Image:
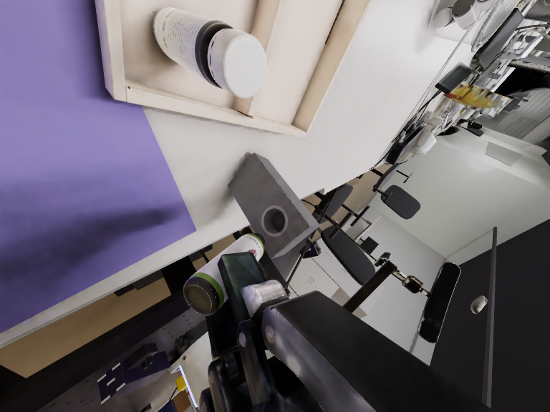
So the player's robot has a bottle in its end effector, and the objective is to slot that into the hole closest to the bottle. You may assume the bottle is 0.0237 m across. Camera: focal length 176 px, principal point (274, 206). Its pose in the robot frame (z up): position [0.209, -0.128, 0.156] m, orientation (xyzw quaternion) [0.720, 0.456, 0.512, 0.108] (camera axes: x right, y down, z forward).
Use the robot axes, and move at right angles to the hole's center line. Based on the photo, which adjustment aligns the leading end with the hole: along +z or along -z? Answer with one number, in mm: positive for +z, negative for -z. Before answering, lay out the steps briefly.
Move down in the image ≈ -17.8 mm, along [0.43, -0.53, 0.73]
Move farther from the camera ≈ -1.3 mm, along [0.46, -0.56, -0.69]
z: -17.8 × 0.73 + -1.3 × -0.69 = -12.1 mm
Answer: -12.1
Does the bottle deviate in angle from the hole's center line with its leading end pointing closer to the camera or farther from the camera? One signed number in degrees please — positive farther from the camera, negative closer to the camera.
9
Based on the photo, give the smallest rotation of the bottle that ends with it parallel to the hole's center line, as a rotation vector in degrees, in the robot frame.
[13, -16, -8]
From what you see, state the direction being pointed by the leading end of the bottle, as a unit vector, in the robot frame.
[0.64, 0.69, -0.35]
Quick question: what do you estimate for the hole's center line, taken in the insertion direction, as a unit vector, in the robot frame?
[0.78, 0.63, 0.00]
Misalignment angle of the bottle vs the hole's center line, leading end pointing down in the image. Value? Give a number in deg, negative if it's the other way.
-20
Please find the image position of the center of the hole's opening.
(273, 220)
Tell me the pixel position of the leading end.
(256, 241)
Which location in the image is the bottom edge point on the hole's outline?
(275, 233)
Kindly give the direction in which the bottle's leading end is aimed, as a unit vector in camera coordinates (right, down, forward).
[0.35, -0.26, 0.90]
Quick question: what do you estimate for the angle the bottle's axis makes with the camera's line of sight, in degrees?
37°
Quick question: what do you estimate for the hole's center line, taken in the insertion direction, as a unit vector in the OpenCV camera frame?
[0.53, 0.07, 0.84]
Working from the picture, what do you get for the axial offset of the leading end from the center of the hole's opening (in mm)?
28.9 mm
